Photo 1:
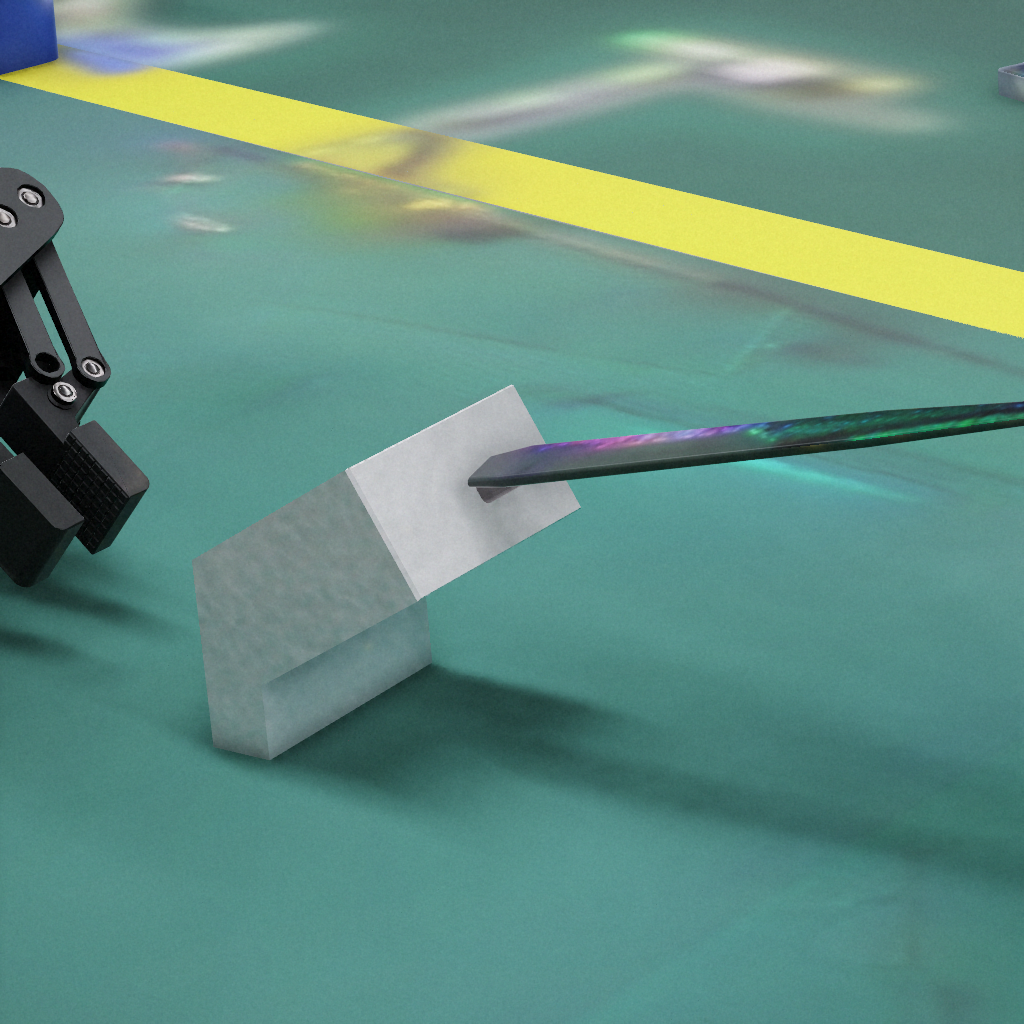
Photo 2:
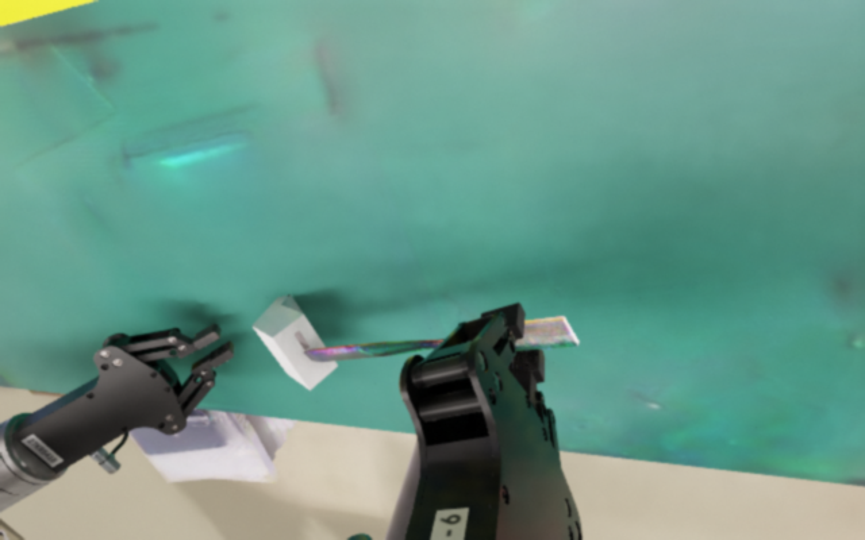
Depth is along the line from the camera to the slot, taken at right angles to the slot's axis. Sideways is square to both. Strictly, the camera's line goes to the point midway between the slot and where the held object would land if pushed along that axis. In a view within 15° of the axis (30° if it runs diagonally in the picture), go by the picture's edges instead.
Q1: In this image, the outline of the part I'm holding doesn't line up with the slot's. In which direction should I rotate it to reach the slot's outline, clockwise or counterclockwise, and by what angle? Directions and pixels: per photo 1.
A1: Clockwise, 10.3°.
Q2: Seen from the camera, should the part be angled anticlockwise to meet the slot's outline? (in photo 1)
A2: No
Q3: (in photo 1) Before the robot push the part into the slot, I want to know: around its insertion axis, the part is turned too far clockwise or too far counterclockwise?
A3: Too far counterclockwise
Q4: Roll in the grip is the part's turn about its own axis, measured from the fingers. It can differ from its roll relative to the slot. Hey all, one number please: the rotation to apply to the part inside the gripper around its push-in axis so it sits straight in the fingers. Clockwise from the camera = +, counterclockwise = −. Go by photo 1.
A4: 10.4°
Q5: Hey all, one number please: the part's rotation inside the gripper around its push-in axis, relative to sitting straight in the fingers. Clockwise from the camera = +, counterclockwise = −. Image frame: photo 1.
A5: -10.4°
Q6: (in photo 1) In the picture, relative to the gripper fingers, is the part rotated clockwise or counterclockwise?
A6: It's rotated counterclockwise.
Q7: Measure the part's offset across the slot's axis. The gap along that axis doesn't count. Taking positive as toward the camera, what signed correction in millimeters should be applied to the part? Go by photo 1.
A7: -9.8 mm
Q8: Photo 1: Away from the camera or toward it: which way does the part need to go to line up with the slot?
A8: away
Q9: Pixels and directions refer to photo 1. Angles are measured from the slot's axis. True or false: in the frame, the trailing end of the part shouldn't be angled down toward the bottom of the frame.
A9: True
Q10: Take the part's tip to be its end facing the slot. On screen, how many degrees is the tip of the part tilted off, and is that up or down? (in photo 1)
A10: 19.2°, up
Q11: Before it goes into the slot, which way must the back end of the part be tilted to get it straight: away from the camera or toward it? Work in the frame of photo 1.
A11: The back end must be tilted 4.8° toward the camera.
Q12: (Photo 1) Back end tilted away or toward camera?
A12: away
